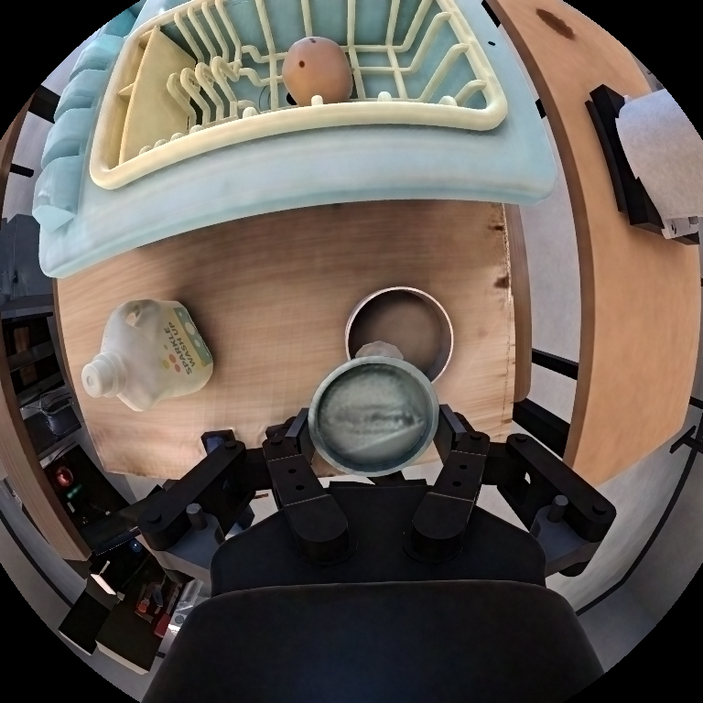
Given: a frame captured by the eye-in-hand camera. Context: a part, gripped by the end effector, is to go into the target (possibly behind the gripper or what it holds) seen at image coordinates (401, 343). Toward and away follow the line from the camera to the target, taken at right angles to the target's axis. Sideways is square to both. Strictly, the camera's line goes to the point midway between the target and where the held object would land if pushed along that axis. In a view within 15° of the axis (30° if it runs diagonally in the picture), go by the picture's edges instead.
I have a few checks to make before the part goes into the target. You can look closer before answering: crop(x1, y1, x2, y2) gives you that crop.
crop(200, 210, 540, 550)
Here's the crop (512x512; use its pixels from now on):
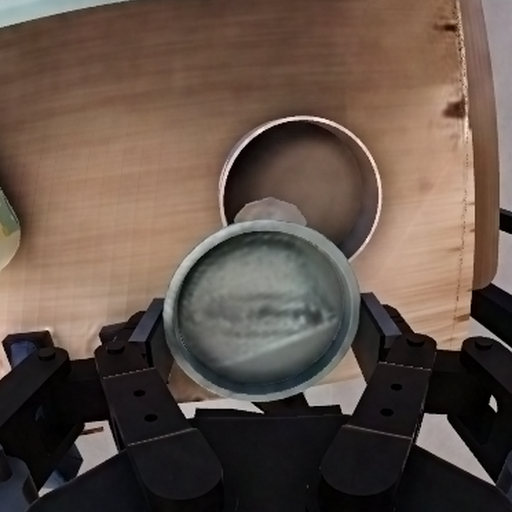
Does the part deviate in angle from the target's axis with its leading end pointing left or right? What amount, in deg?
left, 0.7 degrees
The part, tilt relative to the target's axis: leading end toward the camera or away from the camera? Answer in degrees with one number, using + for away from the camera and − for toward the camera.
+0.6
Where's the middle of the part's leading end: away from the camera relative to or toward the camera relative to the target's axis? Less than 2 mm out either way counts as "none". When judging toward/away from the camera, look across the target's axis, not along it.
away
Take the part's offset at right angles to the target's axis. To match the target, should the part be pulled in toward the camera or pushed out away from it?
Pulled in
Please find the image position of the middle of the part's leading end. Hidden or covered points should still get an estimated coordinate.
[261, 309]
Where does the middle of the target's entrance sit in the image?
[304, 201]
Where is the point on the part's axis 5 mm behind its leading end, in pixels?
[263, 315]
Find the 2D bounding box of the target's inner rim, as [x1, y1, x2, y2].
[224, 120, 378, 276]
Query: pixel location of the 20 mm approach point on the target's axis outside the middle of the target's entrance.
[317, 211]
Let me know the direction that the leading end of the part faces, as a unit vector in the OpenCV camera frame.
[-0.05, -0.18, 0.98]
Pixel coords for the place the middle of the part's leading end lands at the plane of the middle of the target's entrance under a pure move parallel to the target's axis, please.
[255, 290]
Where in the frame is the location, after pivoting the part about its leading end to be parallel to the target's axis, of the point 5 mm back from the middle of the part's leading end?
[263, 315]
